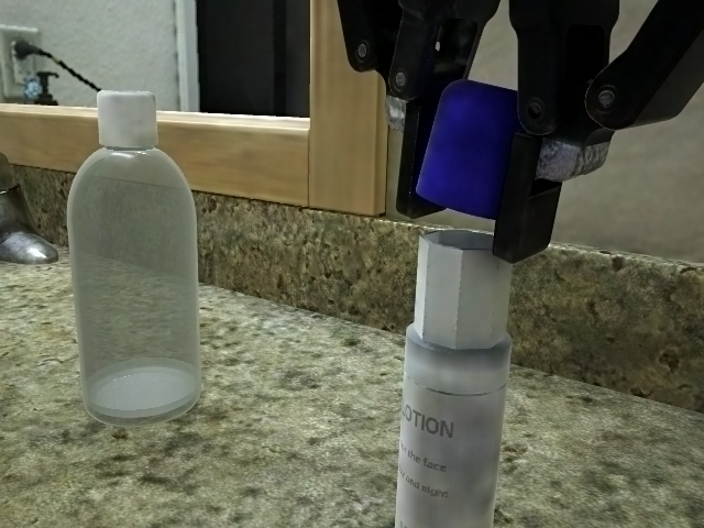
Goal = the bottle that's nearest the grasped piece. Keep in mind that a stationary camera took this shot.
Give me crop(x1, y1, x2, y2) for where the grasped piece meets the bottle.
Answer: crop(370, 90, 600, 320)
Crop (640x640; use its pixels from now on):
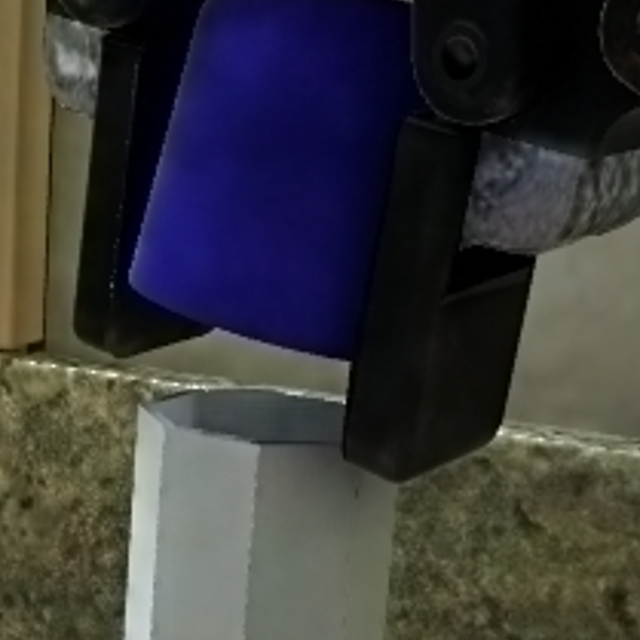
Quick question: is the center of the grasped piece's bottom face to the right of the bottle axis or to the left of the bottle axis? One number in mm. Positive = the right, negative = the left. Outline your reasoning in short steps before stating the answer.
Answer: Leading end at (282, 315), bottle at (269, 414)
Gap along the axis ≈ 11.9 mm
Pushed straight on, it lands at (275, 417)
Its miss has a component of 5.5 px to the right
Scale that way ≈ 8.77 px/mm
Offset = 5.5 / 8.77 = 0.6 mm
So: 0.6
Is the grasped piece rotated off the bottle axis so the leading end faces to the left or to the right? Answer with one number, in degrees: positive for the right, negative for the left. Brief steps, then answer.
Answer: Leading end at (282, 315)
30 mm back along its center line: (358, 50)
If it were straight, that would be at (303, 43)
The difference has a component of 55.4 px to the right
At about 9.38 px/mm, that's 55.4 / 9.38 = 5.9 mm
Its rear end leans asin(5.9 / 30) = 11° that way, so its leading end points to the left
So: -11
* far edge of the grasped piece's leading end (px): (285, 289)
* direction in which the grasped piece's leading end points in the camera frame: [-0.21, 0.93, 0.31]
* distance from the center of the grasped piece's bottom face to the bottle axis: 2.0 mm
